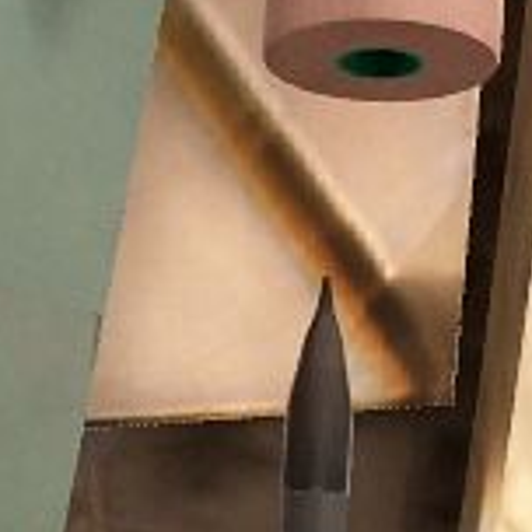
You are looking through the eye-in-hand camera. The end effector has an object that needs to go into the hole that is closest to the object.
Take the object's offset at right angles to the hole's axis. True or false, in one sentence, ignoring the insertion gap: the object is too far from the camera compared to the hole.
True, it is too far from the camera.
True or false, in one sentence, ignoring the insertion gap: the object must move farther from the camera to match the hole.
False, it must not move farther from the camera.
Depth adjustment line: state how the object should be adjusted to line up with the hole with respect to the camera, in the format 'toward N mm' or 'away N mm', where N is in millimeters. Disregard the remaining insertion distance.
toward 3.4 mm
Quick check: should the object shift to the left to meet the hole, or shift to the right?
It should shift to the right.
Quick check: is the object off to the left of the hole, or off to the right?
It's off to the left.
